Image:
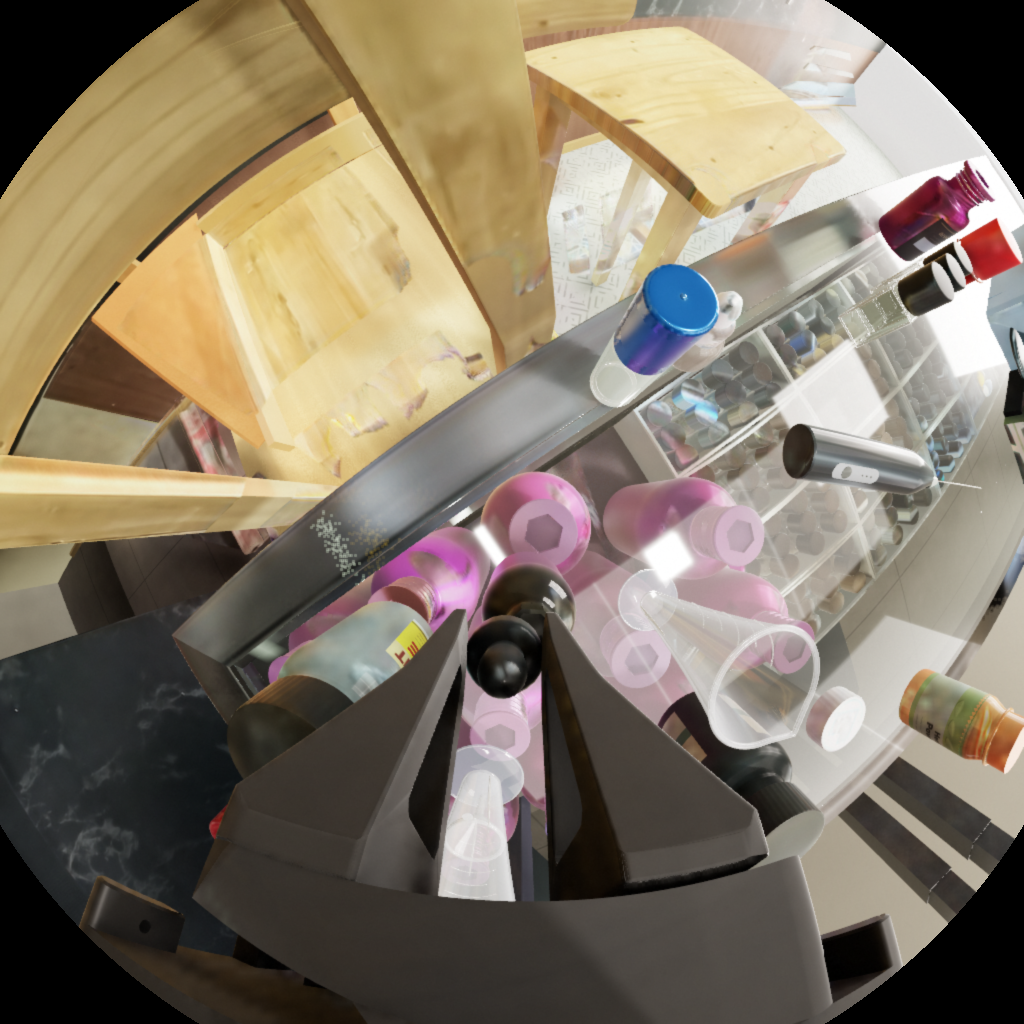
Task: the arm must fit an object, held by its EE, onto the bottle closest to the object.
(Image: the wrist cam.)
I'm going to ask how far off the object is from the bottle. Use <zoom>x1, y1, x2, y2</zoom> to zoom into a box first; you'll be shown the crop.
<zoom>390, 570, 580, 760</zoom>
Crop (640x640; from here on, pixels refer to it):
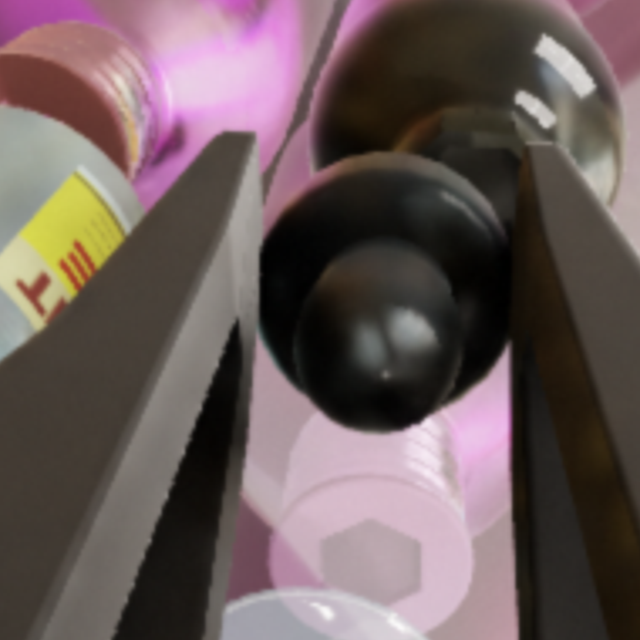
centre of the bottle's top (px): (475, 215)
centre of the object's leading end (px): (387, 269)
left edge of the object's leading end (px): (265, 268)
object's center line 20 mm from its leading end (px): (381, 321)
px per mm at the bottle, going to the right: 10.9
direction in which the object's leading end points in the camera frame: [0.01, 0.13, 0.99]
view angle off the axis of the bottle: 18°
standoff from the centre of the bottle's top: 4.0 mm
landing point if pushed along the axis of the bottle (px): (389, 255)
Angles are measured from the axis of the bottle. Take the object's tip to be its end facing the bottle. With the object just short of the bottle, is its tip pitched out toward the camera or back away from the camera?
Back away from the camera
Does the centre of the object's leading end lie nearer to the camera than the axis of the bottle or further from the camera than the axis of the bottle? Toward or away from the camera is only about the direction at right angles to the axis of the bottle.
further
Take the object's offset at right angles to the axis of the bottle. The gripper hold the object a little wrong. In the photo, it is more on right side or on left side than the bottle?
Left side
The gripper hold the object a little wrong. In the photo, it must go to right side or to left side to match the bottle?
Right side
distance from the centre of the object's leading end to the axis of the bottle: 8.9 mm
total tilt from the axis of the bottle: 9°
